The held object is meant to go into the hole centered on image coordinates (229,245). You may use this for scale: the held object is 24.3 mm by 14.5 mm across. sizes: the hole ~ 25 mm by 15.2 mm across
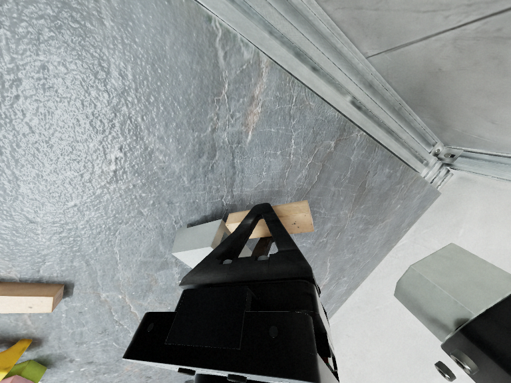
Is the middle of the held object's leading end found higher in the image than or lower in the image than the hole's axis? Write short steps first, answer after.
Leading end at [232, 226], hole at [229, 245]
Gap along the axis ≈ 3.0 mm
Pushed straight in, it lands at [230, 227]
Its miss has a component of 17.9 px up in the image
Scale that way ≈ 1.06 px/mm
Offset = 17.9 / 1.06 = 16.9 mm
=> higher
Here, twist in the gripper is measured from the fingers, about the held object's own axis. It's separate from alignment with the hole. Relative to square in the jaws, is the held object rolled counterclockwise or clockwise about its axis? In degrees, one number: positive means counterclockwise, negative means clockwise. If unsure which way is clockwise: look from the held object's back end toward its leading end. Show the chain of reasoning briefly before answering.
Across its leading end, its midline runs from [230, 232] to [234, 221]
Square in the fingers, that would run from [230, 232] to [234, 221]
So it's rolled about 0°
=> 0
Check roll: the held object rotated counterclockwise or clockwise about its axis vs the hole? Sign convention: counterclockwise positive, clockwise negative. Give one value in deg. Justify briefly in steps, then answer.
Across its leading end, its midline runs from [230, 232] to [234, 221]
Matched to the hole, that would run from [230, 232] to [234, 221]
So it's rolled about 0°
=> 0
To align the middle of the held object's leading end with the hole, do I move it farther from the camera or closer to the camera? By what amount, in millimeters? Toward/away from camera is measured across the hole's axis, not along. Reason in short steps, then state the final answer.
Leading end at [232, 226], hole at [229, 245]
Gap along the axis ≈ 3.0 mm
Pushed straight in, it lands at [230, 227]
Its miss has a component of 3.3 px farther from the camera
Scale that way ≈ 0.64 px/mm
Offset = 3.3 / 0.64 = 5.2 mm
=> closer, 5.2 mm
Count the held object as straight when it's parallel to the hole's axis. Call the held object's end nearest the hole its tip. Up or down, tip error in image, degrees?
Up 4°
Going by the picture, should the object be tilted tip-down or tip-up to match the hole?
tip-down
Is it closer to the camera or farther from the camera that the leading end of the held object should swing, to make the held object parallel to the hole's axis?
farther
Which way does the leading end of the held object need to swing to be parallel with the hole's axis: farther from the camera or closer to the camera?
farther
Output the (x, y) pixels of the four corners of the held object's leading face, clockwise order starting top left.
[229, 213], [239, 228], [236, 240], [224, 224]
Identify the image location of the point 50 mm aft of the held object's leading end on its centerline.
[281, 219]
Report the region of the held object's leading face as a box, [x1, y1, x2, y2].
[224, 213, 239, 240]
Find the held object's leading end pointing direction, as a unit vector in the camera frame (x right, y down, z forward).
[-0.92, 0.20, 0.34]
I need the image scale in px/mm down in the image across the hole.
1.1
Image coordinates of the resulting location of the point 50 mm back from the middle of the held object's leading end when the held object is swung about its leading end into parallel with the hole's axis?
[279, 216]
